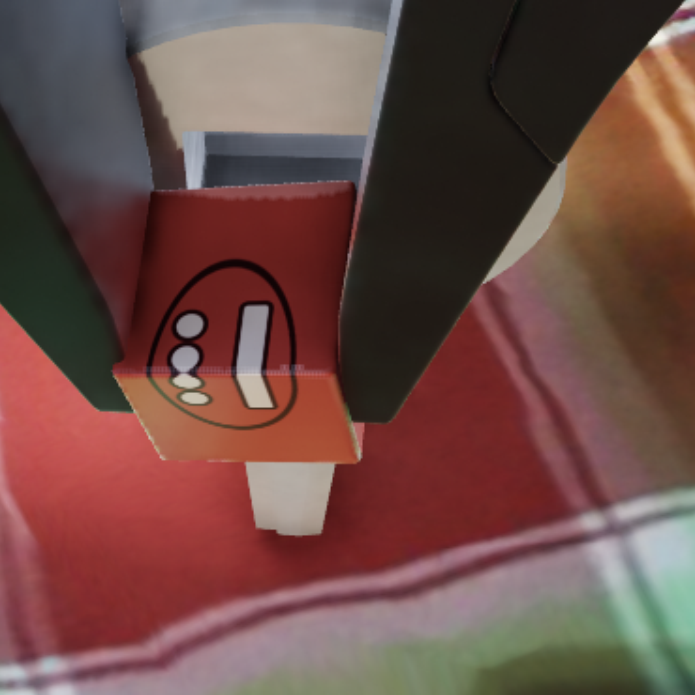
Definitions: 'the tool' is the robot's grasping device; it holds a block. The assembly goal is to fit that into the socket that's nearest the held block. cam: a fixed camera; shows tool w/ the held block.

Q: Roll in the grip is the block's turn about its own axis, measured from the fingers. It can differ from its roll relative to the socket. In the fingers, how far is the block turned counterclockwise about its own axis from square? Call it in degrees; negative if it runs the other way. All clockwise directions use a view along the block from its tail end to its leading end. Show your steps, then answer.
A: Across its leading end, its midline runs from (163, 243) to (367, 235)
Square in the fingers, that would run from (161, 238) to (368, 241)
So it's rolled about 6° counterclockwise
Answer: 6
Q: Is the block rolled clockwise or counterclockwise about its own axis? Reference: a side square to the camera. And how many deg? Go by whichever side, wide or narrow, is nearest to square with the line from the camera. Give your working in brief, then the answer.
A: Across its leading end, its midline runs from (163, 243) to (367, 235)
Square to the camera, that would run from (160, 230) to (367, 249)
So it's rolled about 14° counterclockwise
Answer: 14° counterclockwise
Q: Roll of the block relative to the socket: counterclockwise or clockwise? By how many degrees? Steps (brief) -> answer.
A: Across its leading end, its midline runs from (163, 243) to (367, 235)
Matched to the socket, that would run from (161, 234) to (368, 244)
So it's rolled about 9° counterclockwise
Answer: 9° counterclockwise
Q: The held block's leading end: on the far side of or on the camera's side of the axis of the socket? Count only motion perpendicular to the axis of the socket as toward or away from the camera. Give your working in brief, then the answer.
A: Leading end at (263, 239), socket at (291, 195)
Gap along the axis ≈ 5.7 mm
Pushed straight in, it lands at (269, 183)
Its miss has a component of 10.3 px towards the camera
Scale that way ≈ 6.66 px/mm
Offset = 10.3 / 6.66 = 1.5 mm
Answer: Camera's side
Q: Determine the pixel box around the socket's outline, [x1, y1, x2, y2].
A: [181, 130, 407, 254]
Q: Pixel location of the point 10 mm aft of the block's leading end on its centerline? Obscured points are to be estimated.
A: (250, 342)
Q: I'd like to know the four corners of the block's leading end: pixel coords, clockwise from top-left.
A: (139, 188), (355, 176), (379, 287), (185, 292)
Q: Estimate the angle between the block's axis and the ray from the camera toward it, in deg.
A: 58
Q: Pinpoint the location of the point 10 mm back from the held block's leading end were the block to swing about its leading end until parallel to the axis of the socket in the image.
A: (251, 341)
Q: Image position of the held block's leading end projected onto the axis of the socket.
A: (285, 251)
